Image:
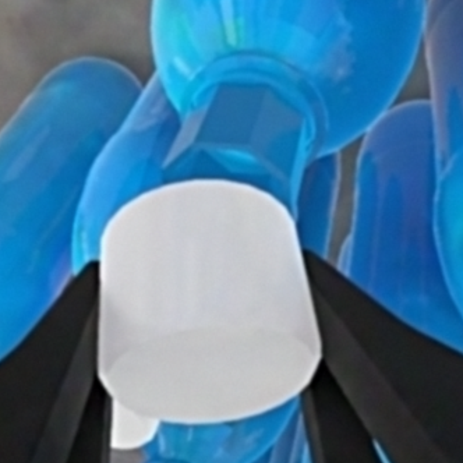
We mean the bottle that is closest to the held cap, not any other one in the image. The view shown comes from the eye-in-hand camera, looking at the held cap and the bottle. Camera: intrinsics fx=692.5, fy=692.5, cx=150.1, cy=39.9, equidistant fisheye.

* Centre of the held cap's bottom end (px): (198, 248)
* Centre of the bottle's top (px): (226, 196)
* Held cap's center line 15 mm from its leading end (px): (206, 327)
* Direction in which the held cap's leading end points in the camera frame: [-0.03, -0.55, 0.83]
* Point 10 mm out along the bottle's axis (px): (213, 233)
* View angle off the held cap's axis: 51 degrees

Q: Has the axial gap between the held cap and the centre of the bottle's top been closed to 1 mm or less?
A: No
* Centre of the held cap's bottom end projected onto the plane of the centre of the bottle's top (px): (224, 180)
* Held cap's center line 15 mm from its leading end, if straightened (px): (172, 318)

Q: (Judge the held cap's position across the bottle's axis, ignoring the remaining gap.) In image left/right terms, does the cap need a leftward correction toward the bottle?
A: No

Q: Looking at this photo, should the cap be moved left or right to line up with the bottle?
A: It should be moved right.

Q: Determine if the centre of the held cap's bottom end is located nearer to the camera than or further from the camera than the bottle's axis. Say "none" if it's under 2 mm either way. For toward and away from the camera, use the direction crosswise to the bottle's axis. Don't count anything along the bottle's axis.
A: Nearer

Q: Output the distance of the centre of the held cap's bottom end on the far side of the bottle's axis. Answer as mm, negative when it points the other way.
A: -4

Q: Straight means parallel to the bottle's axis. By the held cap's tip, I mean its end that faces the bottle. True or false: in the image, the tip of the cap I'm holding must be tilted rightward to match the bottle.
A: True

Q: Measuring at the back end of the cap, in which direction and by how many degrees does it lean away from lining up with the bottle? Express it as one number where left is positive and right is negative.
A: -20°
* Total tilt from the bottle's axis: 20 degrees
